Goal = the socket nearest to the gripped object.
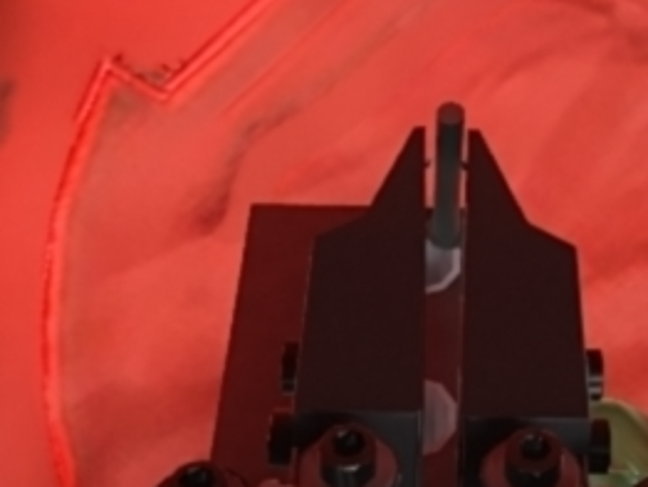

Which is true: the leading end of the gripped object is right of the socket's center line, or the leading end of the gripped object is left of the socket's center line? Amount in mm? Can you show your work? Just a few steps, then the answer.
Leading end at x=445, y=239, socket at x=421, y=260
Gap along the axis ≈ 2.3 mm
Pushed straight in, it lands at x=444, y=248
Its miss has a component of 23.7 px right
Scale that way ≈ 6.81 px/mm
Offset = 23.7 / 6.81 = 3.5 mm
Answer: 3.5 mm right
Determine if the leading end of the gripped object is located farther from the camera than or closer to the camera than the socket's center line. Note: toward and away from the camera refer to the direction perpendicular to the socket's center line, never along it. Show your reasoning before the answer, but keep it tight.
Leading end at x=445, y=239, socket at x=421, y=260
Gap along the axis ≈ 2.3 mm
Pushed straight in, it lands at x=444, y=248
Its miss has a component of 11.4 px farther from the camera
Scale that way ≈ 5.75 px/mm
Offset = 11.4 / 5.75 = 2.0 mm
Answer: Farther
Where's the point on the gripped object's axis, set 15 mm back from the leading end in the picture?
x=447, y=176
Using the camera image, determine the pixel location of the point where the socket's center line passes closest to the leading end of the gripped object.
x=421, y=250
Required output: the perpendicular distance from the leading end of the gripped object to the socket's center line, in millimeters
4.0
